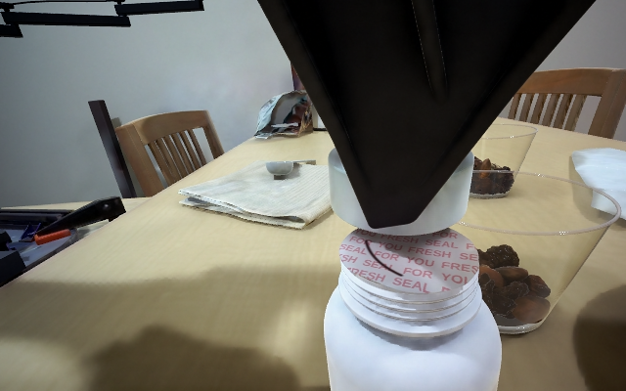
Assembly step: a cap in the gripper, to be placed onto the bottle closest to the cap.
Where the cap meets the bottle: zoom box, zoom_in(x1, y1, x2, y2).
zoom_in(300, 110, 560, 370)
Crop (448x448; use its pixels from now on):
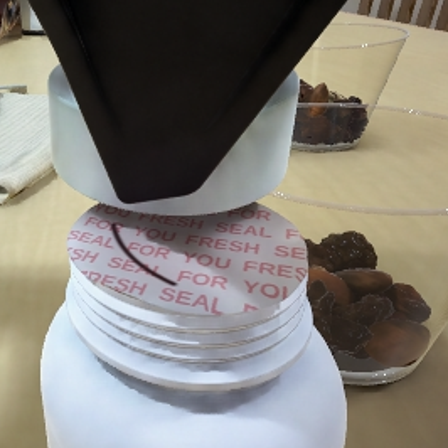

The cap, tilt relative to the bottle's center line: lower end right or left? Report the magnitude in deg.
left, 3°

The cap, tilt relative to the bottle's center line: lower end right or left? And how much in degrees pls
left, 3°

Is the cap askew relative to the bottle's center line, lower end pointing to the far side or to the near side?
far side

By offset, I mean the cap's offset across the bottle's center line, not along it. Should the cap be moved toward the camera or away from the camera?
toward the camera

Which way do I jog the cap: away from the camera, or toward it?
toward

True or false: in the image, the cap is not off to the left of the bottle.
False

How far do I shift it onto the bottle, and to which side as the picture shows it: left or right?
3.6 mm to the right
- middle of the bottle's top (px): (183, 234)
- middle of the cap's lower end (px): (162, 152)
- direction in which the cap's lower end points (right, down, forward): [0.09, 0.89, 0.45]
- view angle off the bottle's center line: 60°
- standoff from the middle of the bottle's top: 5.3 mm
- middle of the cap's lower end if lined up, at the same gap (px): (183, 204)
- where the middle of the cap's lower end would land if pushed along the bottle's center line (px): (162, 176)
